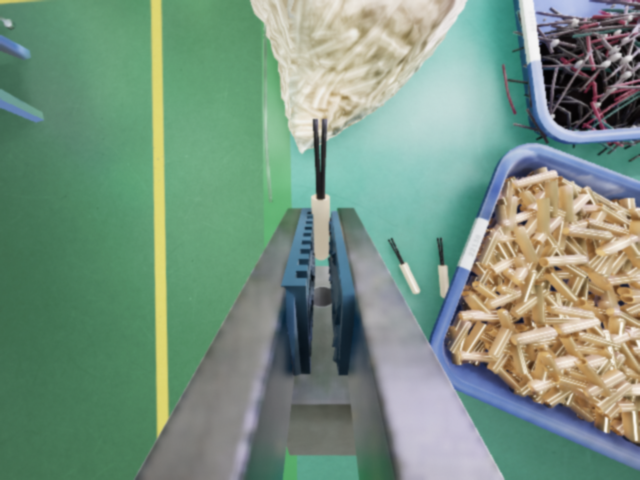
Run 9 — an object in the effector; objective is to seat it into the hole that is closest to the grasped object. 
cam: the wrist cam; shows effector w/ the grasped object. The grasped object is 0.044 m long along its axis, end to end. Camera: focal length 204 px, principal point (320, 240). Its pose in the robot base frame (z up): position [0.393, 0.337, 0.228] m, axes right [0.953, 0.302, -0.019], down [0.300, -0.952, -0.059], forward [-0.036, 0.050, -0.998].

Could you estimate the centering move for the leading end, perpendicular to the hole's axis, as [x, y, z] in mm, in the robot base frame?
[-0.7, 1.5, -2.4]
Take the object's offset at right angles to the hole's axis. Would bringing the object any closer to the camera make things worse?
Yes
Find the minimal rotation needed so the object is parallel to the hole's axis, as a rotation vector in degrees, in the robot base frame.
[-1, -1, 1]
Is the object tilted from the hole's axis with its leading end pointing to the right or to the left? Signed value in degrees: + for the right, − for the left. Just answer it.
-1
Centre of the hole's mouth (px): (322, 296)
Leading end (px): (321, 257)
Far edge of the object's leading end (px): (321, 252)
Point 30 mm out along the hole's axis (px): (320, 237)
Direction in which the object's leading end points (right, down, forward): [0.01, 0.85, 0.53]
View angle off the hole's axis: 43 degrees
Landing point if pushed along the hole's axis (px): (322, 301)
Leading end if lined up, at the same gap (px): (320, 252)
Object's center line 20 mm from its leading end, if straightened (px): (319, 205)
